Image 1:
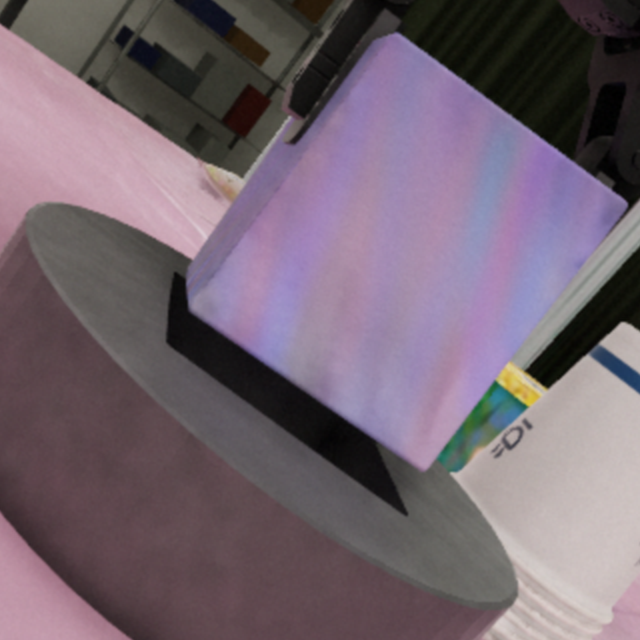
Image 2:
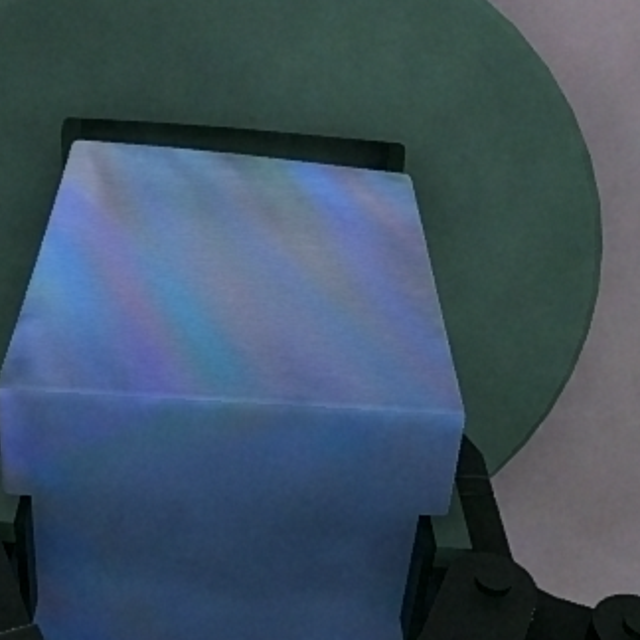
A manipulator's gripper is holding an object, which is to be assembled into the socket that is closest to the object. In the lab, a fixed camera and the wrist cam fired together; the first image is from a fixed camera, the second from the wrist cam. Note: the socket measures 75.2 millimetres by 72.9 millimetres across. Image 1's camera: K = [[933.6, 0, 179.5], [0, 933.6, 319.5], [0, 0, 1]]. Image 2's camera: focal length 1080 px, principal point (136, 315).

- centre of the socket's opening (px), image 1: (277, 379)
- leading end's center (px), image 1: (289, 359)
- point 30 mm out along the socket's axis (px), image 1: (348, 292)
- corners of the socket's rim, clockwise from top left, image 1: (174, 270), (362, 406), (409, 518), (158, 340)
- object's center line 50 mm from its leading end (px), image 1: (402, 203)
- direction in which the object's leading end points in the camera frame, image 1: [-0.57, 0.81, 0.15]
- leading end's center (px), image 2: (228, 304)
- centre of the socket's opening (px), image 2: (225, 290)
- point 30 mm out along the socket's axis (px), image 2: (221, 358)
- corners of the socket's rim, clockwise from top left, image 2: (62, 117), (417, 135), (372, 444), (66, 421)
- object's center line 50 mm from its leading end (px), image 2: (227, 455)
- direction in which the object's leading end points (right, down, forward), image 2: [0.08, -0.54, 0.84]
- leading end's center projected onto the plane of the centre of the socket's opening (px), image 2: (229, 291)
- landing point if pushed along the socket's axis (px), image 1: (274, 377)
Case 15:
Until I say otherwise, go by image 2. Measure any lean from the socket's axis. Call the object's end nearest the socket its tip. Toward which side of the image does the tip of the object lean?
Left
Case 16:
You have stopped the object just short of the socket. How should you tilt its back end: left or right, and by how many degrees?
Left, 2°
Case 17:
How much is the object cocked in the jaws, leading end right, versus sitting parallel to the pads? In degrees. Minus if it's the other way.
0
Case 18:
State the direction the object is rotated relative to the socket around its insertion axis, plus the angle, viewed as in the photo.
clockwise, 2°
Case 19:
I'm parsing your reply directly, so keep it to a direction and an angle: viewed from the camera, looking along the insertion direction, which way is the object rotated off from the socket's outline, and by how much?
clockwise 2°
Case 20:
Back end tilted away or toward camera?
away
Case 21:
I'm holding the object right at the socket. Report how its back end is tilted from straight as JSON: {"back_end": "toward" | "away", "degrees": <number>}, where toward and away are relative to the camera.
{"back_end": "away", "degrees": 5}
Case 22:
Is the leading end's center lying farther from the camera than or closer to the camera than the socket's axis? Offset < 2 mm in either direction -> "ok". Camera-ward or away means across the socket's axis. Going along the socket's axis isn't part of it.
ok
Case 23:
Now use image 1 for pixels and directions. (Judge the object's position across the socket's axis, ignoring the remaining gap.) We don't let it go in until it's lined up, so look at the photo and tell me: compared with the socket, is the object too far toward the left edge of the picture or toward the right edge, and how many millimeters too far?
Toward the left edge, 0.8 mm
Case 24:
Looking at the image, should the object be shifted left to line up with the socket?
No
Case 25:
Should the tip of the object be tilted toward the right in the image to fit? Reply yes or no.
no
